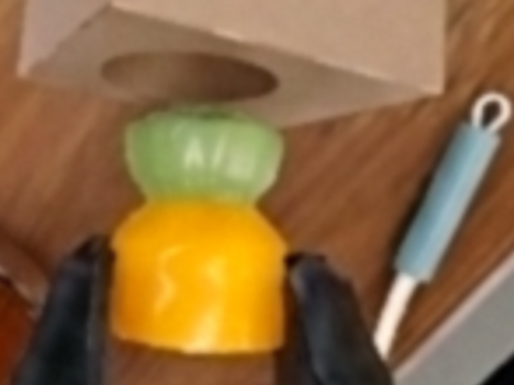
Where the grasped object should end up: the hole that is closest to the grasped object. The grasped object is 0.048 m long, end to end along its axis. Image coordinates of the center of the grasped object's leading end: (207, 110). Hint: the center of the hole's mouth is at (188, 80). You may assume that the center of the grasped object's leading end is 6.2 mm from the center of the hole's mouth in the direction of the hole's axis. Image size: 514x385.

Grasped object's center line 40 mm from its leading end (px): (194, 302)
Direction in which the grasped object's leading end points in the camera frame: [0.08, -0.99, 0.11]
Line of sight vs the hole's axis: 74°
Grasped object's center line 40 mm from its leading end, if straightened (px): (192, 302)
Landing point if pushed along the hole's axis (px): (210, 81)

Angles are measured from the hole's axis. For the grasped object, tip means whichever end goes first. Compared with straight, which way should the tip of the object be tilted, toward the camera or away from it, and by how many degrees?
Away from the camera, 2°

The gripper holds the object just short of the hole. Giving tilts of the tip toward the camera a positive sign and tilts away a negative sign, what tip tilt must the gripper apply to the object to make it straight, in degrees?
-2°

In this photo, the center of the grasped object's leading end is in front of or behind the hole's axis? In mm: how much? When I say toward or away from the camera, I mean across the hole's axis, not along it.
Unclear from this view: probably between 4.0 mm in front and 8.0 mm behind. A closer look or another angle would help.
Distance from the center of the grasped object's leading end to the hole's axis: 4.7 mm
